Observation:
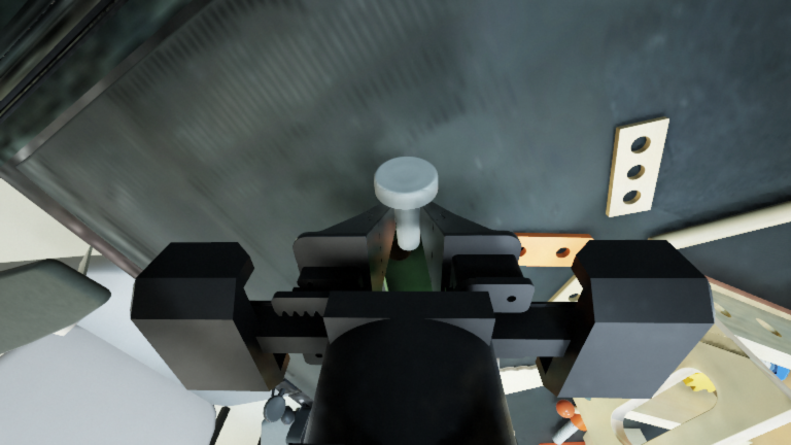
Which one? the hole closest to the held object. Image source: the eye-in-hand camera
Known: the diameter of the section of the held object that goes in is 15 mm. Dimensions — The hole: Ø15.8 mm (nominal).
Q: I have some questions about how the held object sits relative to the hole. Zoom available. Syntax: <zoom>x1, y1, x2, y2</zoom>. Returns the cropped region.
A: <zoom>380, 170, 490, 280</zoom>
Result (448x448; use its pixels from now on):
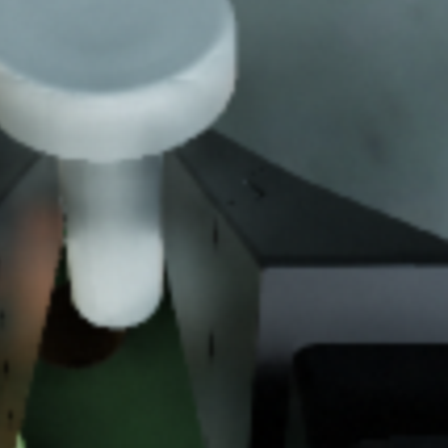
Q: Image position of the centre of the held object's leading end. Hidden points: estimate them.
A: (116, 294)
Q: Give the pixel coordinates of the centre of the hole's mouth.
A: (75, 324)
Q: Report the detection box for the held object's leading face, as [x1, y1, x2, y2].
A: [72, 261, 161, 329]
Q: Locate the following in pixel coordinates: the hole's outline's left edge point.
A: (25, 327)
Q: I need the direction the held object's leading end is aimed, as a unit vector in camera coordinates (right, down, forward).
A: [0.06, 0.69, 0.72]
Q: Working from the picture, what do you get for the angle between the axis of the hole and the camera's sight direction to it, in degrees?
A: 36
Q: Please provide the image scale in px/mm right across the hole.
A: 6.3
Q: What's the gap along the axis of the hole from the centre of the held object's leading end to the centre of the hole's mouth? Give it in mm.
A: 5.2 mm
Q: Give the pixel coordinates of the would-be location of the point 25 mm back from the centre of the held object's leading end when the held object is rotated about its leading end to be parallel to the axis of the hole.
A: (112, 187)
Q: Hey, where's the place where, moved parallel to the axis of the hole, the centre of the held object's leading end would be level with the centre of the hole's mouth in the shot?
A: (117, 314)
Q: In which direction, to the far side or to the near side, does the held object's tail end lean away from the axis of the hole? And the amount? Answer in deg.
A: 3° to the far side
